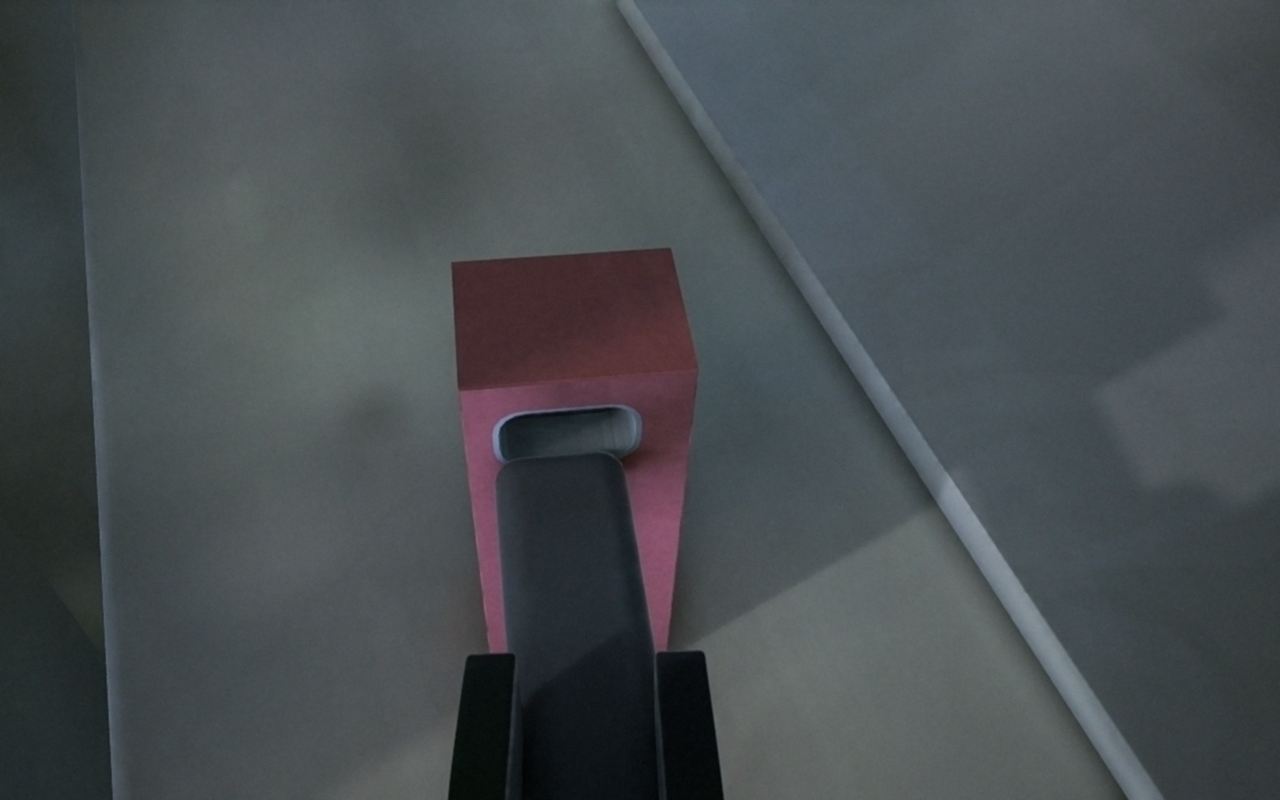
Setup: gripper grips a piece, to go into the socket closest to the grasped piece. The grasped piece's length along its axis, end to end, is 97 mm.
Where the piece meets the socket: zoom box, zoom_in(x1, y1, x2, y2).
zoom_in(300, 230, 870, 800)
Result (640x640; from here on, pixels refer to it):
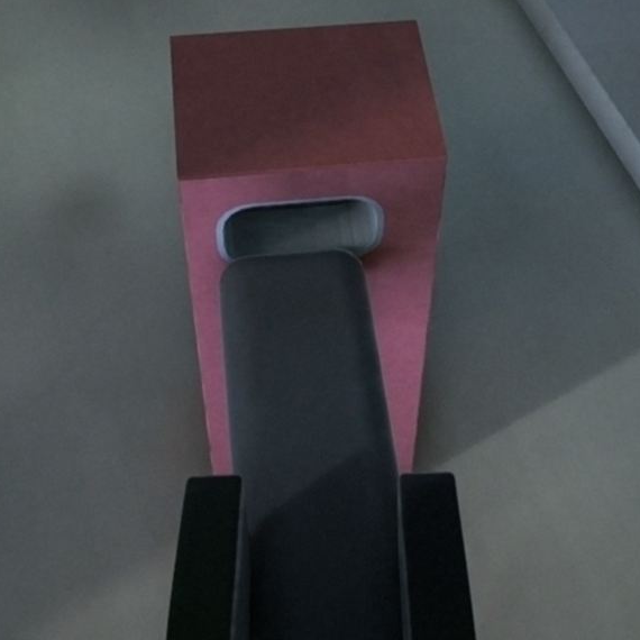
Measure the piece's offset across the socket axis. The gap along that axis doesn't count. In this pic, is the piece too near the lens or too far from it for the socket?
Too far
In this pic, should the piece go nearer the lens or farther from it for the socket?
Nearer
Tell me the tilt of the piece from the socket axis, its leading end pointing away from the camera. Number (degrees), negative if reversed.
1
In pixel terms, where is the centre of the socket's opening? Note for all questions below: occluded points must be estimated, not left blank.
(300, 232)
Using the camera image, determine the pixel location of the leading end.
(289, 266)
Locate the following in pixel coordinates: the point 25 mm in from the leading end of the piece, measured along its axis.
(305, 394)
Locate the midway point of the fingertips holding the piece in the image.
(327, 531)
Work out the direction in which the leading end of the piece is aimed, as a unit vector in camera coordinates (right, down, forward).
[-0.14, -0.75, 0.65]
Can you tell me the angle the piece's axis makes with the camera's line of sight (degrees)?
52 degrees
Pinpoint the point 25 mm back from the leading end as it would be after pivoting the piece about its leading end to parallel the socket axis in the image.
(305, 395)
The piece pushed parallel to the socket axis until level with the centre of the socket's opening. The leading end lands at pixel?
(289, 260)
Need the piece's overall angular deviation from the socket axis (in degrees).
1 degree
